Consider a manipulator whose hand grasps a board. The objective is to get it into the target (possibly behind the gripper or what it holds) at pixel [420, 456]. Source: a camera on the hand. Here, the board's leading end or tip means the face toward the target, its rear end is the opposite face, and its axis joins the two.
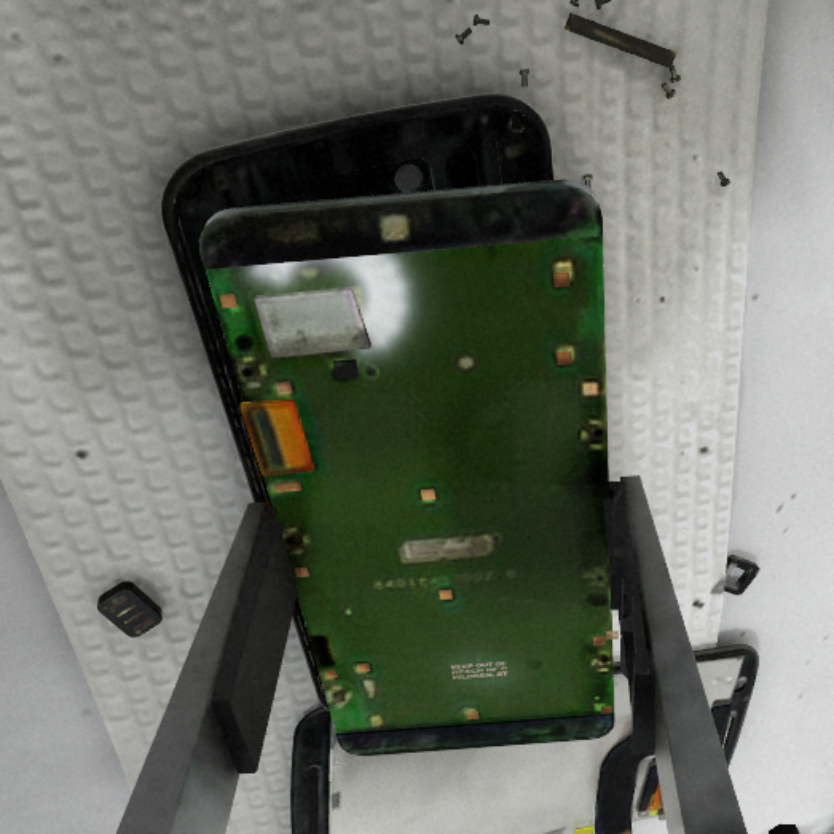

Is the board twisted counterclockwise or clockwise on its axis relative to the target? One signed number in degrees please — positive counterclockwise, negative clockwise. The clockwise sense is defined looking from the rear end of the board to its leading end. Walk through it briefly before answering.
Across its leading end, its midline runs from (284, 530) to (607, 504)
Matched to the target, that would run from (285, 534) to (607, 500)
So it's rolled about 2° clockwise
=> -2

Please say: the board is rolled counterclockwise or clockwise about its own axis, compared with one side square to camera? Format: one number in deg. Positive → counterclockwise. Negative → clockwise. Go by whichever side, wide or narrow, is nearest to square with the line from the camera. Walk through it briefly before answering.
Across its leading end, its midline runs from (284, 530) to (607, 504)
Square to the camera, that would run from (281, 512) to (606, 522)
So it's rolled about 8° counterclockwise
=> 8

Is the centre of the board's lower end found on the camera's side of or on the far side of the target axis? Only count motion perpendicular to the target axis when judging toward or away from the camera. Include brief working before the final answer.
Leading end at (445, 517), target at (420, 456)
Gap along the axis ≈ 18.7 mm
Pushed straight in, it lands at (423, 467)
Its miss has a component of 11.0 px away from the camera
Scale that way ≈ 3.89 px/mm
Offset = 11.0 / 3.89 = 2.8 mm
=> Far side

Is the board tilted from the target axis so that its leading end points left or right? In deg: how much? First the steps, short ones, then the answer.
Leading end at (445, 517)
10 mm back along its center line: (444, 552)
If it were straight, that would be at (458, 548)
The difference has a component of 14.8 px left
At about 5.36 px/mm, that's 14.8 / 5.36 = 2.8 mm
Its rear end leans asin(2.8 / 10) = 16° that way, so its leading end points right
=> 16 degrees right

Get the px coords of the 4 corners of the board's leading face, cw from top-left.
(196, 210), (599, 175), (613, 724), (344, 744)

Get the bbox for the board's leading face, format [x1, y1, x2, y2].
[196, 175, 613, 744]

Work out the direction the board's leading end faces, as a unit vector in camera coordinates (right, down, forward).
[-0.03, -0.57, 0.82]
